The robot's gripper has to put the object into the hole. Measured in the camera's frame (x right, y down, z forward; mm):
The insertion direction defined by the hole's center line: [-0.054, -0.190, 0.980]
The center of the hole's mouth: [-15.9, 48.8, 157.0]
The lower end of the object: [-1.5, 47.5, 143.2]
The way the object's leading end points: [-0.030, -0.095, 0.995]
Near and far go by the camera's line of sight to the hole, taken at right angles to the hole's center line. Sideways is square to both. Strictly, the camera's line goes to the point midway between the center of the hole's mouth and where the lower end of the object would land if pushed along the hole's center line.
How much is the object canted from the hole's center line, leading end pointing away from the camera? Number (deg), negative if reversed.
5
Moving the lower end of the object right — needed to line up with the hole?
No
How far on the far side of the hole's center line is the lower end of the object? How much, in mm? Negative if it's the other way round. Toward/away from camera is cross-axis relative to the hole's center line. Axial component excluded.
-4.1
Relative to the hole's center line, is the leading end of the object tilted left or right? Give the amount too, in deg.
Right, 1 deg
